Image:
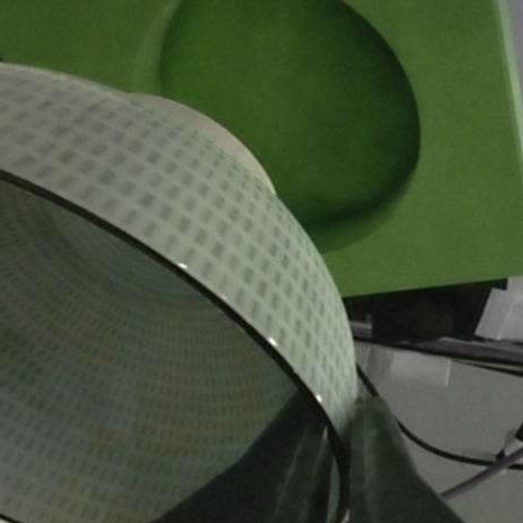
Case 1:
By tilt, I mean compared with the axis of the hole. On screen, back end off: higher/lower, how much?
Lower, 13°

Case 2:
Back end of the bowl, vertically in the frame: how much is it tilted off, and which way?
13°, down

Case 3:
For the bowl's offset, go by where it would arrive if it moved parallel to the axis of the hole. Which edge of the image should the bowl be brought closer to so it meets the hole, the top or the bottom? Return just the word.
bottom

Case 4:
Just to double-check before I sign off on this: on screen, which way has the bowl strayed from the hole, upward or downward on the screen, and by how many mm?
Upward, 10.4 mm

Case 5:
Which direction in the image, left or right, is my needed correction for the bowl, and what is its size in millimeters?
Right, 3.9 mm

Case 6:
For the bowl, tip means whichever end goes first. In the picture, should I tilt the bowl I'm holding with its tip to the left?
Yes
